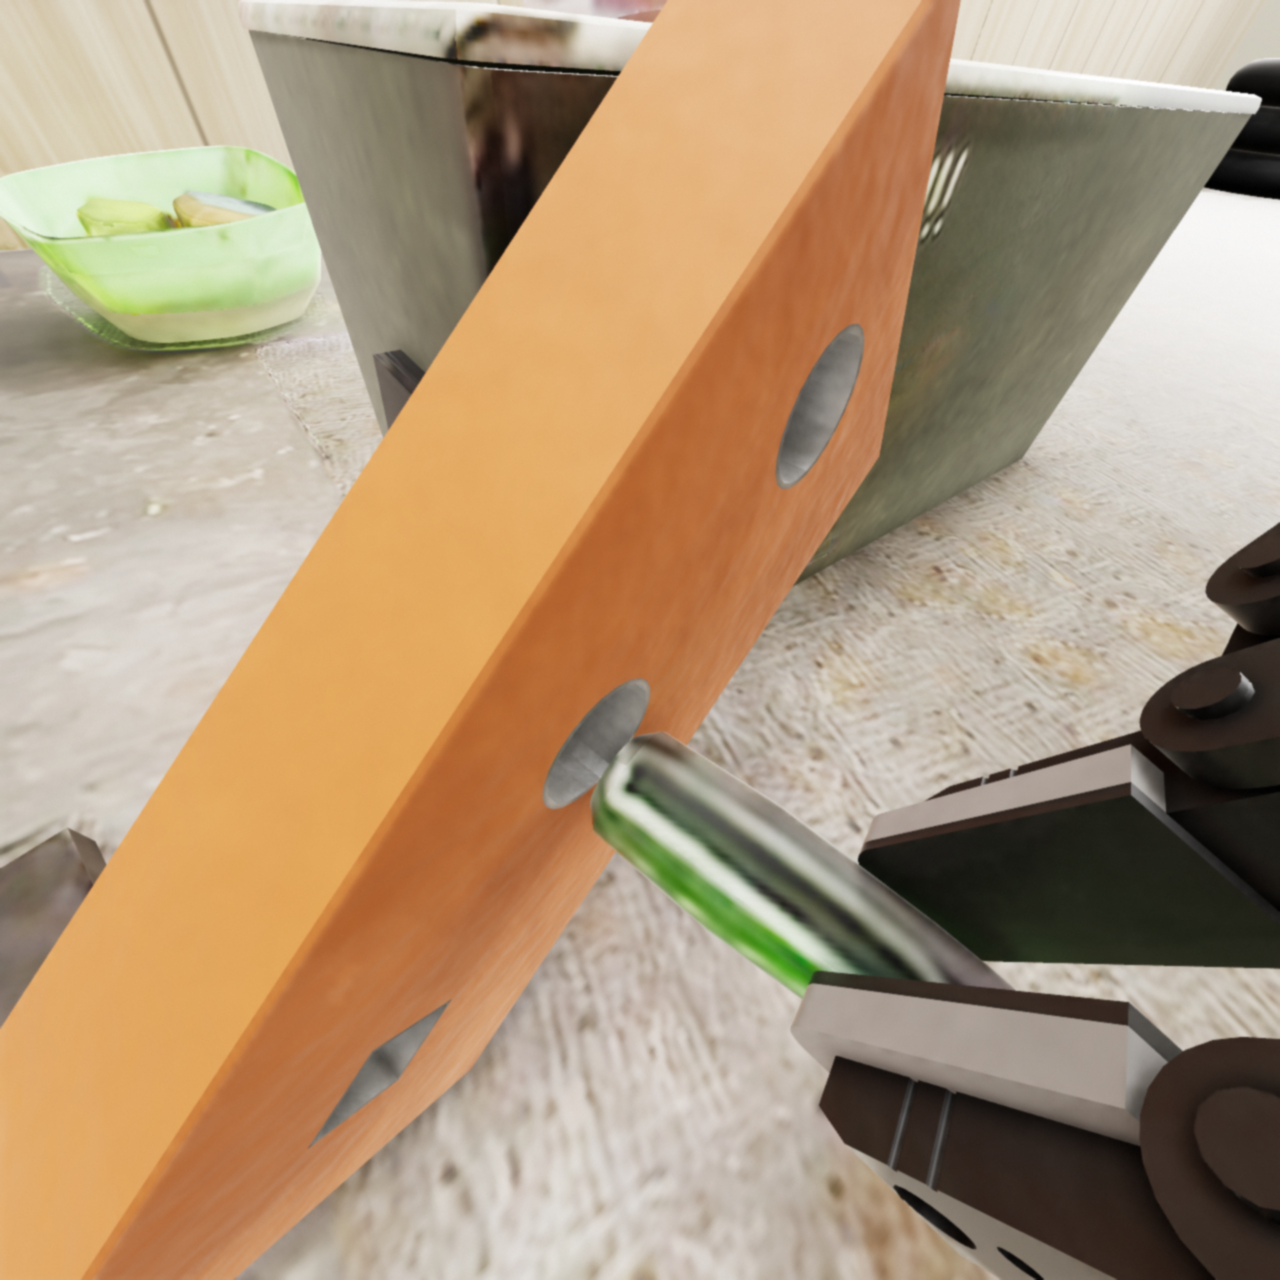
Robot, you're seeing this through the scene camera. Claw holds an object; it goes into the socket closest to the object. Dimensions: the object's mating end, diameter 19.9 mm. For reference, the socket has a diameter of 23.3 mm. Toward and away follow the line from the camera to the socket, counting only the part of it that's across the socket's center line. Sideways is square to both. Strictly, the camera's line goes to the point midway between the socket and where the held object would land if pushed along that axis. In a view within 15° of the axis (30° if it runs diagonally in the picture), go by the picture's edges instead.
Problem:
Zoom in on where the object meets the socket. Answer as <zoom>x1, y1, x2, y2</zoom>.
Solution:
<zoom>420, 620, 950, 1150</zoom>
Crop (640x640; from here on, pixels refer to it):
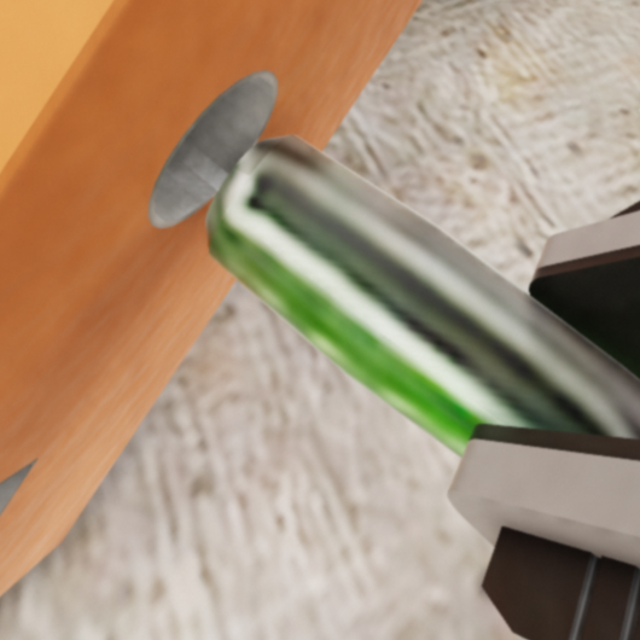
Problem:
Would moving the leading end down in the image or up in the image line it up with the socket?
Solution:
Up
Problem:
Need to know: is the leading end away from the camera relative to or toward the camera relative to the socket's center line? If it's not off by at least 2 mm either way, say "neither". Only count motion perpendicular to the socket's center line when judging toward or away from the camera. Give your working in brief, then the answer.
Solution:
Leading end at (237, 182), socket at (218, 149)
Gap along the axis ≈ 3.9 mm
Pushed straight in, it lands at (216, 165)
Its miss has a component of 8.5 px away from the camera
Scale that way ≈ 2.39 px/mm
Offset = 8.5 / 2.39 = 3.6 mm
Final answer: Away
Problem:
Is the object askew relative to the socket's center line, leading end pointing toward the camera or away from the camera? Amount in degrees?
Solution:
4 deg toward
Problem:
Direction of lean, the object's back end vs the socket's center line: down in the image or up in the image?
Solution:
Up
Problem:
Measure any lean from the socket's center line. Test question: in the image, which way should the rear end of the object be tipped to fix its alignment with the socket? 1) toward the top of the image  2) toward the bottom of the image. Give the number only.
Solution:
2
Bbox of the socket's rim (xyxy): [154, 76, 273, 222]
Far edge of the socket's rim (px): (237, 166)
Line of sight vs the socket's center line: 70 deg
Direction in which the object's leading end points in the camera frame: [-0.80, -0.50, 0.32]
